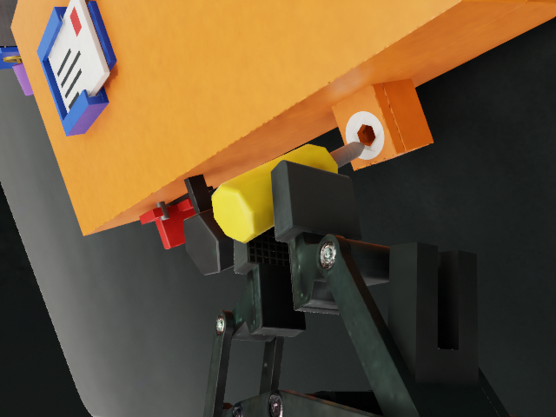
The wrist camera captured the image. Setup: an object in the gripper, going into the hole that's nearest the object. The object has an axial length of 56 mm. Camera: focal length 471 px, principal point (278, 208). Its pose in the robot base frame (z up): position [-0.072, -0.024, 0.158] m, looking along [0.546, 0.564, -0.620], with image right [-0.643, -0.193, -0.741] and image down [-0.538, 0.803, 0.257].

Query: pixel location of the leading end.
(362, 145)

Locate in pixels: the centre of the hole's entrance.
(364, 135)

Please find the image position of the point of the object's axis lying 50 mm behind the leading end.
(248, 205)

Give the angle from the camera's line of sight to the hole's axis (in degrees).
39°

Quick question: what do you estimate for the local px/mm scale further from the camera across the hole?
2.6

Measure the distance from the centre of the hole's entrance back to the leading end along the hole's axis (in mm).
2 mm

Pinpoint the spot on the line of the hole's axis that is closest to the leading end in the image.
(360, 137)

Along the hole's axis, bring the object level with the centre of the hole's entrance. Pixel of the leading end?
(366, 144)

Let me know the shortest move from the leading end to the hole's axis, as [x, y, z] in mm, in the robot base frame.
[1.6, -2.2, 0.0]

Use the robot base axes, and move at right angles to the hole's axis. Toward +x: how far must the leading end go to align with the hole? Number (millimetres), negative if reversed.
2

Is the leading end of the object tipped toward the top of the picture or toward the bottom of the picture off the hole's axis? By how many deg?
up, 8°

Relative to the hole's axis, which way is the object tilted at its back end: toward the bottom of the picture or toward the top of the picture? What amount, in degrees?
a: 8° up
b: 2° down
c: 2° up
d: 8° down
d

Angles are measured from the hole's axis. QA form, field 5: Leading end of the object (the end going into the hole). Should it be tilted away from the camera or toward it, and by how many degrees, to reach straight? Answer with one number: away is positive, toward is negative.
-4°

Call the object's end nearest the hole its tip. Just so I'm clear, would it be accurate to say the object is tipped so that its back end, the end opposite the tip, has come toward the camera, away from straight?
Yes

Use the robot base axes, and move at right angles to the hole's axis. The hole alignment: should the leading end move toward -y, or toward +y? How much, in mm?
-y, 2 mm

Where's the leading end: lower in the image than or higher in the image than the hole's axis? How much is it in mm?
lower, 3 mm

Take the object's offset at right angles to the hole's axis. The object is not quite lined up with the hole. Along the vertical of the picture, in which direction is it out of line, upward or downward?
Downward

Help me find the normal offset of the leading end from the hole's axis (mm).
3 mm
